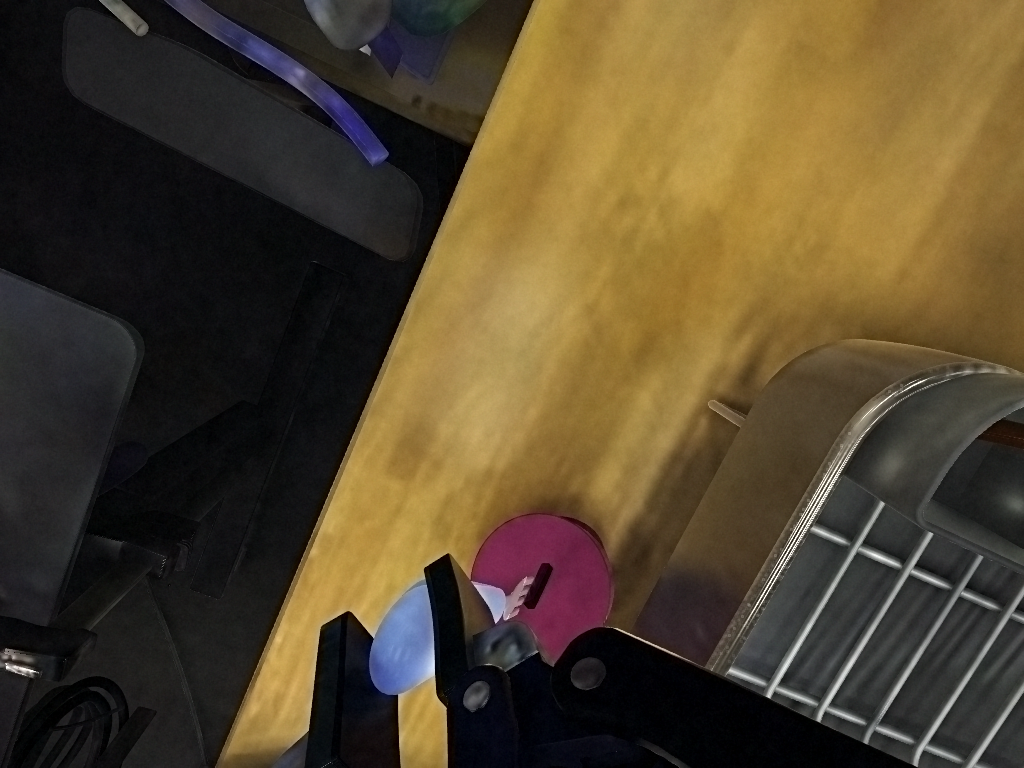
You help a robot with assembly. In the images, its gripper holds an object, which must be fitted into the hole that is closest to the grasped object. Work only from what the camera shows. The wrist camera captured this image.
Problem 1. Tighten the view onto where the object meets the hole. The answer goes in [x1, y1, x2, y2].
[480, 550, 580, 650]
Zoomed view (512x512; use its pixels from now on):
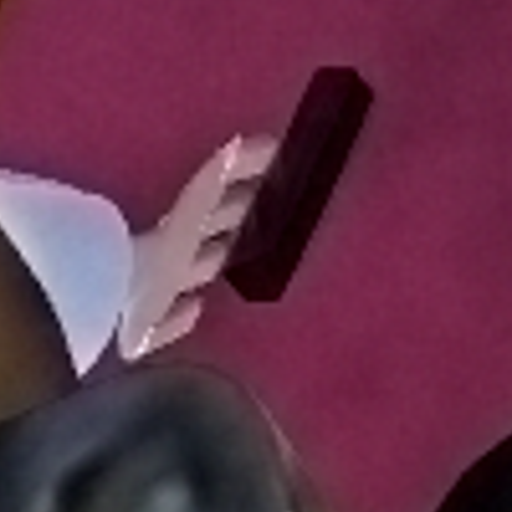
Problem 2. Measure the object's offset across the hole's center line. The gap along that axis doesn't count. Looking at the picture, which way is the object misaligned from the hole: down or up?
Down
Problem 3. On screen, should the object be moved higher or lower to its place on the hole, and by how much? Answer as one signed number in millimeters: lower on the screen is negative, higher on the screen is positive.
+2.9 mm
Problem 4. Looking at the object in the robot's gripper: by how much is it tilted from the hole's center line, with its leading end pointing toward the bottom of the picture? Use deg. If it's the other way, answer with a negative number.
-1
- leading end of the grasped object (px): (227, 232)
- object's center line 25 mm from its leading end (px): (163, 256)
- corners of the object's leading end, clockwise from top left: (263, 132), (279, 141), (190, 333), (173, 324)
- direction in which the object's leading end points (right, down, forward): [0.22, 0.27, 0.94]
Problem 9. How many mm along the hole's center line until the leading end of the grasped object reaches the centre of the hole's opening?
Hard to tell when looking along the axis: probably 9 to 39 mm. A side view would settle it.
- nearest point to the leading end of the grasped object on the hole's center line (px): (244, 196)
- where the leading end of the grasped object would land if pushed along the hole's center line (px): (283, 215)
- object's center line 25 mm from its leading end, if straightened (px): (165, 250)
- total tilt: 1°
